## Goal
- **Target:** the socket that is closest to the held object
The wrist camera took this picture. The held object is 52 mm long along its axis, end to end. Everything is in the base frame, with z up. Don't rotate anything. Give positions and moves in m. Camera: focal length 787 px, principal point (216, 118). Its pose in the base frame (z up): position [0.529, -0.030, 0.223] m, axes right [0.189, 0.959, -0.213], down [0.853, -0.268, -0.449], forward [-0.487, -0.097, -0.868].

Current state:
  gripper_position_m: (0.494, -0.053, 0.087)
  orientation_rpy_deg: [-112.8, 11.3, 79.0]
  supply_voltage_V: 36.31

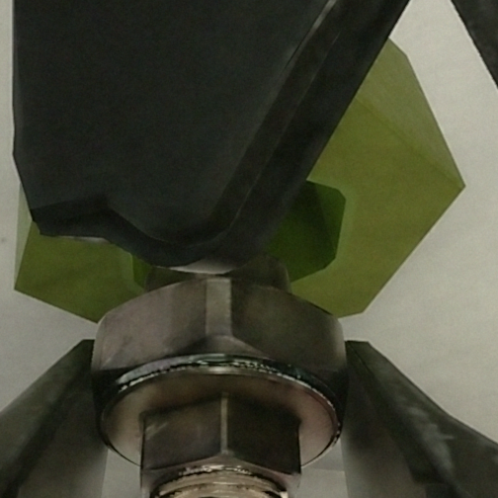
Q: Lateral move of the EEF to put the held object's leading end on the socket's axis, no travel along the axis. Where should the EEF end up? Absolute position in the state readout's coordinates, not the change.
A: (0.494, -0.049, 0.086)
